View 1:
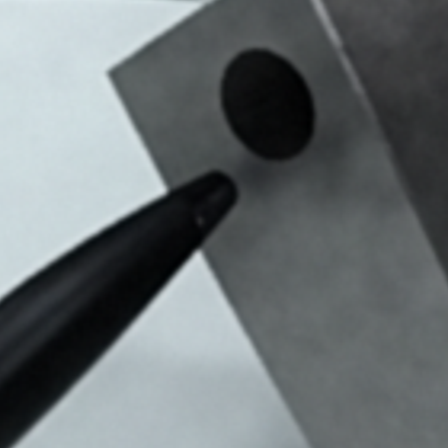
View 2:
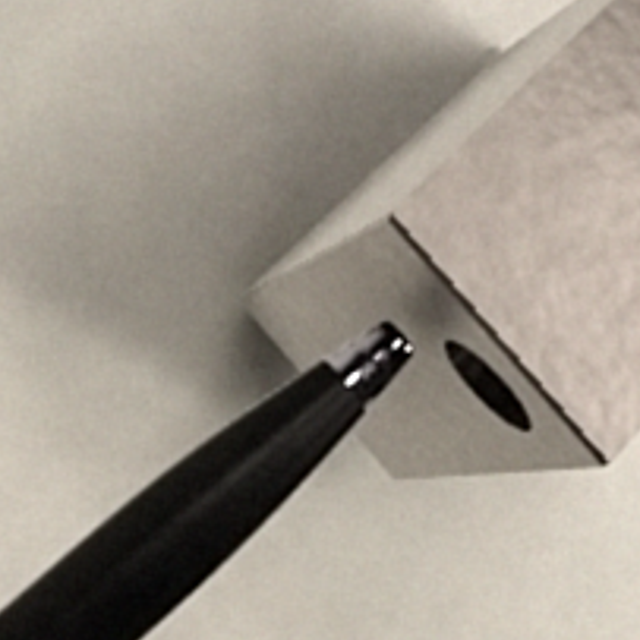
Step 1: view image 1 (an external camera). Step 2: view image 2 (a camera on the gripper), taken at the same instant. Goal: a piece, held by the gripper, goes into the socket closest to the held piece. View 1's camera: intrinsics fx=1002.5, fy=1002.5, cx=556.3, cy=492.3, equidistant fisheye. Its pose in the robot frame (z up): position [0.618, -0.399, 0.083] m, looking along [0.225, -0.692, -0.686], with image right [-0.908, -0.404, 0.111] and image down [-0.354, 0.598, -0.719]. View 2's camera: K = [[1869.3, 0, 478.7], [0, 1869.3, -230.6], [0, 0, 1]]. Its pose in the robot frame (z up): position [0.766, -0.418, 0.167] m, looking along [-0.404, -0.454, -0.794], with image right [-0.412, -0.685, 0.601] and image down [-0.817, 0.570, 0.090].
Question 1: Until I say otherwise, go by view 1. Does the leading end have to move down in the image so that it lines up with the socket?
No
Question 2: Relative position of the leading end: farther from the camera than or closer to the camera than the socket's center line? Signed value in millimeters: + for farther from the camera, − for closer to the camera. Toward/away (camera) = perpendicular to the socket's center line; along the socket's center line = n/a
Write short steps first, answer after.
View 1: leading end at [223, 187], socket at [266, 105]
View 2: leading end at [401, 335], socket at [487, 385]
Let g be the gap along the axis, d the offset away from view 1's camera, and s the offset downward in view 1
s ≈ 4.1 mm
In view 1 it looks 6.2 mm out along the axis: 0.69 g + 0.72 d - 0.03 s = 6.2
In view 2 it looks 2.2 mm out along the axis: 0.97 g - 0.03 d + 0.25 s = 2.2
Solving: g = 1.4 mm, d = 7.4 mm
Final answer: 7.4
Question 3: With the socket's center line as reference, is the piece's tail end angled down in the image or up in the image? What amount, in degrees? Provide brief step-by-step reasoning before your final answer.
Leading end at [223, 187]
20 mm back along its center line: [54, 327]
If it were straight, that would be at [48, 303]
The difference has a component of 23.9 px down in the image
At about 13.77 px/mm, that's 23.9 / 13.77 = 1.7 mm
Its tail end leans asin(1.7 / 20) = 5° that way, so its leading end points up in the image
Final answer: Down, 5 deg
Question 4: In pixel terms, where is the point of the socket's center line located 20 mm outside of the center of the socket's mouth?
[81, 211]
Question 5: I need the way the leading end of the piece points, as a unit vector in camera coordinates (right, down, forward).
[0.42, -0.67, 0.61]
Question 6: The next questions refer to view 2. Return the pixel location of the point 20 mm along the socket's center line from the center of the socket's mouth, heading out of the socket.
[305, 577]
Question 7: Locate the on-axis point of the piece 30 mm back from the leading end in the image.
[100, 598]
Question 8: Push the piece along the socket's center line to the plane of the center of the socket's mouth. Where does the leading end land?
[413, 323]
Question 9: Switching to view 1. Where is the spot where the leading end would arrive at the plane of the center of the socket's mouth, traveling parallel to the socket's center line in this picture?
[235, 180]
